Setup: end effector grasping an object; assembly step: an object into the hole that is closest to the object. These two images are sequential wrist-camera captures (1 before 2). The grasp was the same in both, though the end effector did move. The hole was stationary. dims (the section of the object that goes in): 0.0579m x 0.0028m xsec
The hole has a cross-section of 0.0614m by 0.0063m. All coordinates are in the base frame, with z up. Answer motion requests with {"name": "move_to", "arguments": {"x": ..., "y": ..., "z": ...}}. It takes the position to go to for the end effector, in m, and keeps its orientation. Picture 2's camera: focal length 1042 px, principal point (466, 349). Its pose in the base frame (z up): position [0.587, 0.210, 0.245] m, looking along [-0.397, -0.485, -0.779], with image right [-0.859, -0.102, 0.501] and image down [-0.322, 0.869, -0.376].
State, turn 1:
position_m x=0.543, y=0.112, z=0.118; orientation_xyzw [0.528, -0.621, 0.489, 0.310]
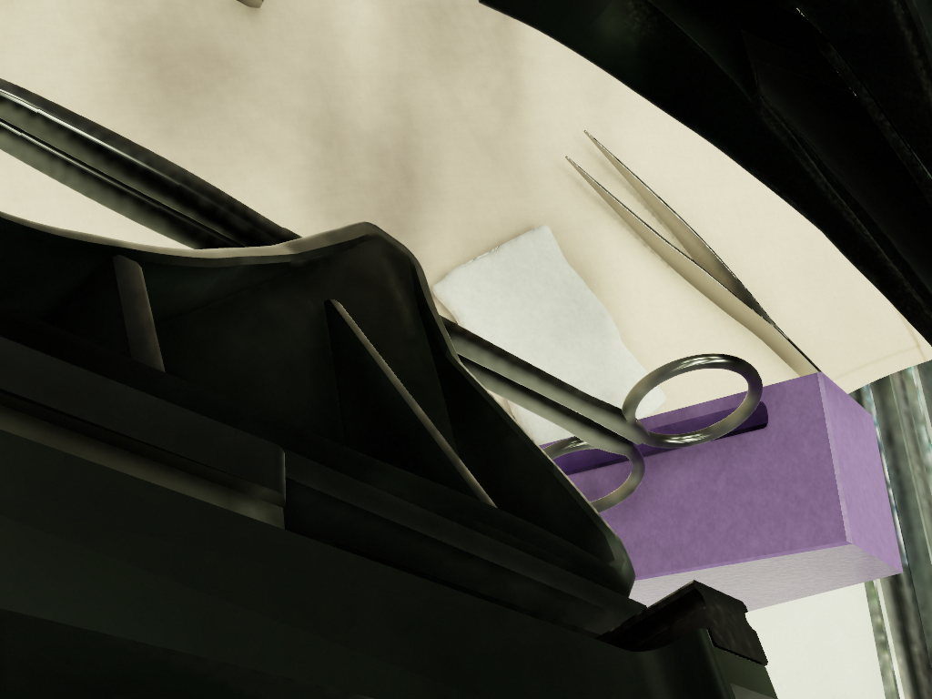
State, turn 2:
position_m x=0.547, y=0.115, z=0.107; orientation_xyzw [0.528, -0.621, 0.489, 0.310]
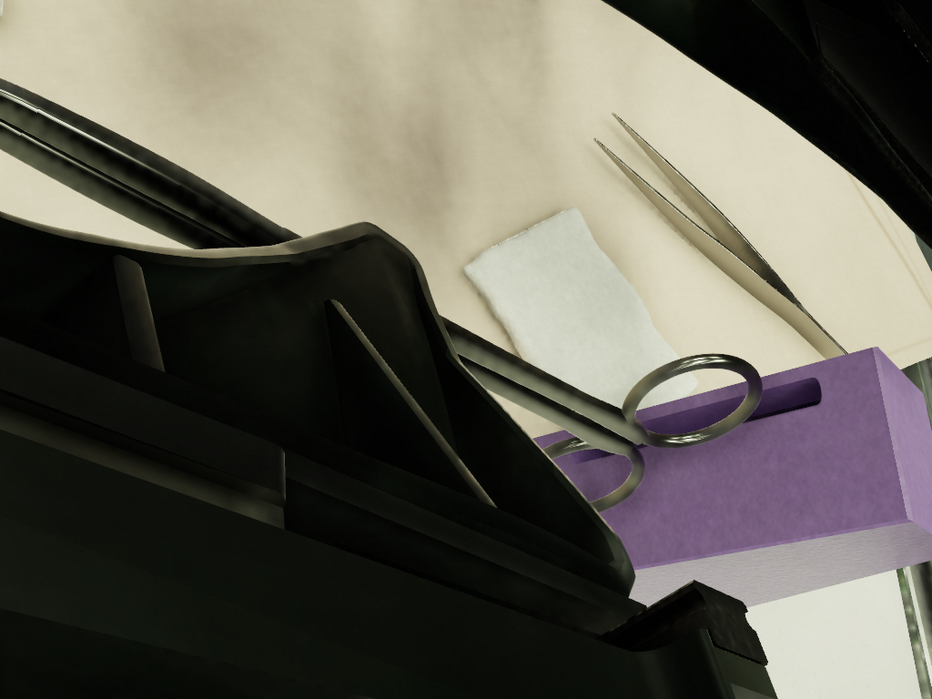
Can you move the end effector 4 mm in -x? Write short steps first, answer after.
Now at x=0.547, y=0.115, z=0.107
Move by x=-0.004, y=0.000, z=0.000
x: 0.547 - 0.004 = 0.543
y: 0.115 + 0.000 = 0.115
z: 0.107 + 0.000 = 0.107
So: {"name": "move_to", "arguments": {"x": 0.543, "y": 0.115, "z": 0.107}}
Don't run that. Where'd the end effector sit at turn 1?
x=0.543, y=0.112, z=0.118
